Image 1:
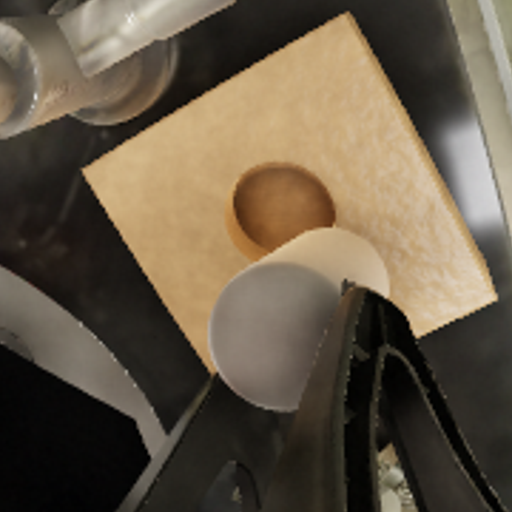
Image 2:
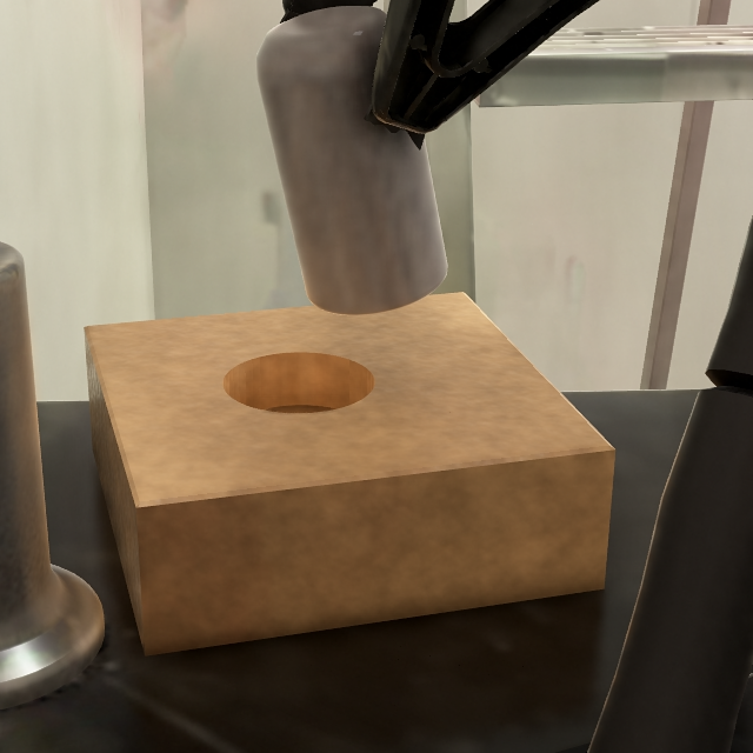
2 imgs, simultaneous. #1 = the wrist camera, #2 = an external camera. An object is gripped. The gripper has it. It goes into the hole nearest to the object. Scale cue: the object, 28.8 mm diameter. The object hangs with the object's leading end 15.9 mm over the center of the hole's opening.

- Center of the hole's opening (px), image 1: (279, 216)
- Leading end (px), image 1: (331, 284)
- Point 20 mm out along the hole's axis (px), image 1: (267, 241)
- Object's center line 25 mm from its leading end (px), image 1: (309, 308)
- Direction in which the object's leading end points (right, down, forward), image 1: [0.26, -0.09, 0.96]
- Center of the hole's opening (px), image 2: (299, 381)
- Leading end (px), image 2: (378, 285)
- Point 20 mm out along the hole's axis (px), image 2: (298, 286)
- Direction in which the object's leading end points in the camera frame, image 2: [0.18, 0.87, 0.46]
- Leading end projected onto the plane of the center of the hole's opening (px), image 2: (377, 358)
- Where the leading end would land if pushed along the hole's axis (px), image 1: (336, 261)
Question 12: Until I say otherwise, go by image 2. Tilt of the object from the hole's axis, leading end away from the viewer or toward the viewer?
Away
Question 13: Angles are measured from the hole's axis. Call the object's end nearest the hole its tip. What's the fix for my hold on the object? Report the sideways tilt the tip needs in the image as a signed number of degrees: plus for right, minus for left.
-11.4°
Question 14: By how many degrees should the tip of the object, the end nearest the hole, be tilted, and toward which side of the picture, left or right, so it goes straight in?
11.4° to the left
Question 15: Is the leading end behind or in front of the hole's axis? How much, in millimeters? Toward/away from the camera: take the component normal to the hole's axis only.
11.6 mm behind
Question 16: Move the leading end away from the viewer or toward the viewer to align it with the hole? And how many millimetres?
11.6 mm toward
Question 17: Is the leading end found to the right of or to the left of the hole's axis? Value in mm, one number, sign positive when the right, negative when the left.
15.7
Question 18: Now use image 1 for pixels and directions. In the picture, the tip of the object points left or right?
right
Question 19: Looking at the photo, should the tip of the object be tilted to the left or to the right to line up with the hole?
To the left.
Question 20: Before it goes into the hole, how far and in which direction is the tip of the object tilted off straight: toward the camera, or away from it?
7.5° away from the camera
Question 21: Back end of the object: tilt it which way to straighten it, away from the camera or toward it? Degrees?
Away from the camera, 7.5°
